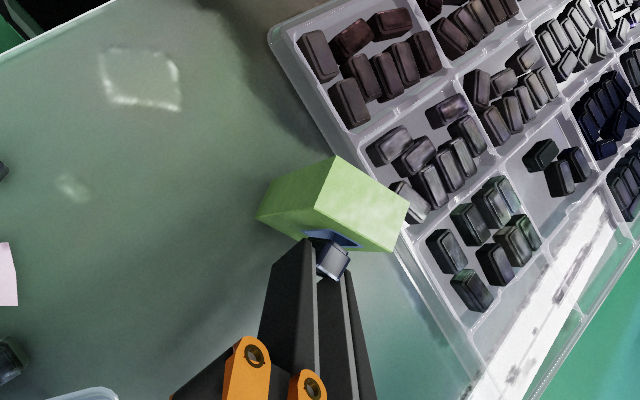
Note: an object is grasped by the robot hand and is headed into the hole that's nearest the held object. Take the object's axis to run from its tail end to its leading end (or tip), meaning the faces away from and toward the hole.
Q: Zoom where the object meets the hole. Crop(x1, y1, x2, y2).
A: crop(290, 200, 390, 300)
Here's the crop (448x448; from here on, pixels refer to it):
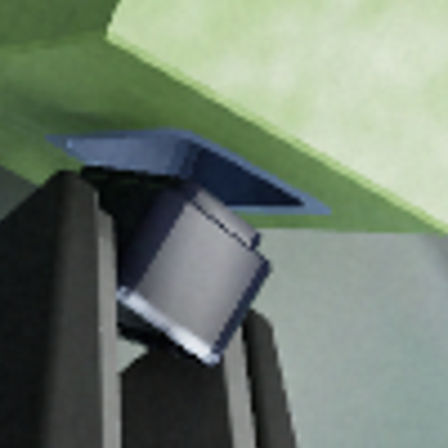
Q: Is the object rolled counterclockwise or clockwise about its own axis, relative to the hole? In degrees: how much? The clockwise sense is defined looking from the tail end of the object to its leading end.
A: Clockwise, 2 degrees
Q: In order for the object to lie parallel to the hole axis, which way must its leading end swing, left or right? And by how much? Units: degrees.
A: Left, 9 degrees
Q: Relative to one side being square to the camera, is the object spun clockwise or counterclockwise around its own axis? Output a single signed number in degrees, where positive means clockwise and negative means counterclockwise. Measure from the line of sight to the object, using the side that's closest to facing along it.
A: 26
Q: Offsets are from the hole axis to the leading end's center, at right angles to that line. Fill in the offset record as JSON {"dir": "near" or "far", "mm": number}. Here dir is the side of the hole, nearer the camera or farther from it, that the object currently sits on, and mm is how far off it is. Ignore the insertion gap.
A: {"dir": "near", "mm": 6.2}
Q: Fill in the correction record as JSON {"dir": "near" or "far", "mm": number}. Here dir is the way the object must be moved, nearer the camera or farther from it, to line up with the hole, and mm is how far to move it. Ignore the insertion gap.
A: {"dir": "far", "mm": 6.2}
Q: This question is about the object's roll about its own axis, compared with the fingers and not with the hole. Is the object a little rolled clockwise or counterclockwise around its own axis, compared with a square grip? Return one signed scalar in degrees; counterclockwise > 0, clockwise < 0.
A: 1
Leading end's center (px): (170, 198)
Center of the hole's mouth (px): (179, 173)
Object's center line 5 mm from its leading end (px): (144, 241)
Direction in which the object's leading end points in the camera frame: [0.51, -0.81, 0.28]
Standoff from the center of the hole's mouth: 4.1 mm
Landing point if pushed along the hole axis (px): (185, 161)
